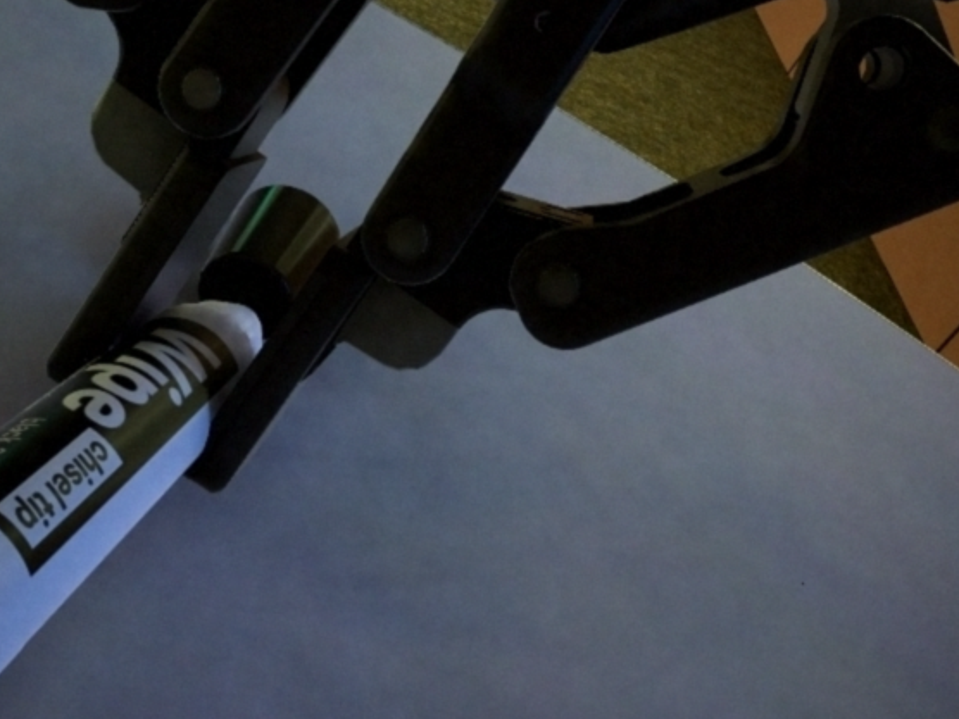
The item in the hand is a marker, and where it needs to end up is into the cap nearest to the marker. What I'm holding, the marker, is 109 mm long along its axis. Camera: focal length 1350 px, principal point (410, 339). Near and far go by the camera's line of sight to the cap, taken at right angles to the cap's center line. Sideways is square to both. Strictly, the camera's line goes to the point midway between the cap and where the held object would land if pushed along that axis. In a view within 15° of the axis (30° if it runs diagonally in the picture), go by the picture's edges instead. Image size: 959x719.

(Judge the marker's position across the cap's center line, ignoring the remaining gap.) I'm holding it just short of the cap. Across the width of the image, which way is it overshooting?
To the right.
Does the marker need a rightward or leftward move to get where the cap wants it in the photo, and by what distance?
Leftward, 2 mm
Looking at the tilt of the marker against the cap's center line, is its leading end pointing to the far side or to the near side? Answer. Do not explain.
Far side
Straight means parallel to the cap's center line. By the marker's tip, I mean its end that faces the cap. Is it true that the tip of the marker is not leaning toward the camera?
Yes
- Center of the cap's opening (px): (244, 298)
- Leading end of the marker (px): (237, 328)
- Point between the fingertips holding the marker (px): (150, 416)
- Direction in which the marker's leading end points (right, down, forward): [0.19, -0.29, 0.94]
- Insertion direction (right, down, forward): [0.24, -0.52, 0.82]
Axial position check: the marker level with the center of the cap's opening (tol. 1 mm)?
No
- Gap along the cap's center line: 8 mm
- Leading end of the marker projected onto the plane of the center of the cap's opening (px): (253, 304)
